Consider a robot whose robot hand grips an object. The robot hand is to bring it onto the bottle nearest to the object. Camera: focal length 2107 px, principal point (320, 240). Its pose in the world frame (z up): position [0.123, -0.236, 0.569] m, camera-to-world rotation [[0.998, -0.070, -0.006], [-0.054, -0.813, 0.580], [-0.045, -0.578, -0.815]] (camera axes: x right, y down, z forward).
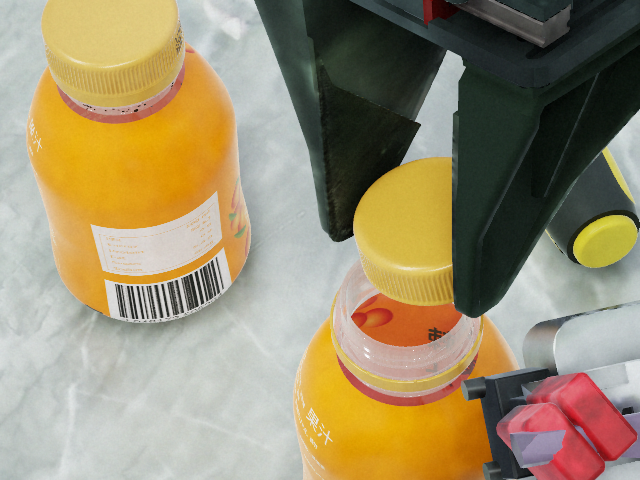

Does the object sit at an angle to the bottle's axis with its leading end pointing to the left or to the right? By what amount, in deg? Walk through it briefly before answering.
Leading end at (438, 244)
10 mm back along its center line: (431, 219)
If it were straight, that would be at (438, 222)
The difference has a component of 7.0 px to the left
At about 3.98 px/mm, that's 7.0 / 3.98 = 1.8 mm
Its rear end leans asin(1.8 / 10) = 10° that way, so its leading end points to the right
Answer: 10 degrees right
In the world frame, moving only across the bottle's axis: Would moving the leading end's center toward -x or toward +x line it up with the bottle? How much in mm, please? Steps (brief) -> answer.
Move to the right ≈ -8.4 mm, along [1.00, -0.07, 0.00]
Move away from the viewer ≈ -6.9 mm, along [0.07, 1.00, 0.00]
x: -8.4 × 1.0 + -6.9 × 0.07 = -8.9 mm
Answer: 8.9 mm -x
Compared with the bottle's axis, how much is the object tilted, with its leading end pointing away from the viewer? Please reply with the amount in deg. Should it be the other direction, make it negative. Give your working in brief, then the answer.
If it were straight, the object would be seen about 35° from end-on
It's seen about 42° from end-on
Its rear end leans 42 - 35 = 7° away from the viewer, so its leading end points toward the viewer
Answer: -7
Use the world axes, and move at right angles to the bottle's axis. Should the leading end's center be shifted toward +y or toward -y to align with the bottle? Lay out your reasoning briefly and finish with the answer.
Move to the right ≈ -8.4 mm, along [1.00, -0.07, 0.00]
Move away from the viewer ≈ -6.9 mm, along [0.07, 1.00, 0.00]
y: -8.4 × -0.07 + -6.9 × 1.0 = -6.3 mm
Answer: -y
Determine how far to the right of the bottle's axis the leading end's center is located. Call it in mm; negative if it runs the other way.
+8.4
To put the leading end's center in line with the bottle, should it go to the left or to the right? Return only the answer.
left
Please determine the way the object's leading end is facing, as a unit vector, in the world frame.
[0.17, -0.12, -0.98]
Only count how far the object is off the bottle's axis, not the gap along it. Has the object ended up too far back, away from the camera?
Yes
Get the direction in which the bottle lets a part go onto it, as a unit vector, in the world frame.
[0.00, 0.00, -1.00]
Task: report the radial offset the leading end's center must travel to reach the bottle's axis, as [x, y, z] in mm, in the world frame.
[-8.9, -6.2, 0.0]
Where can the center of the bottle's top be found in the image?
(406, 295)
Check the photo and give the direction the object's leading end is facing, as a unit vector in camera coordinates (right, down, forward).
[0.22, 0.65, 0.73]
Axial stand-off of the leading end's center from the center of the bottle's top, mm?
12.8 mm
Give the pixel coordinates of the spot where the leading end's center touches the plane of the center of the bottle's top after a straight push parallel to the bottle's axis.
(438, 273)
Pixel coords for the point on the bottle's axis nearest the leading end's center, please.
(405, 267)
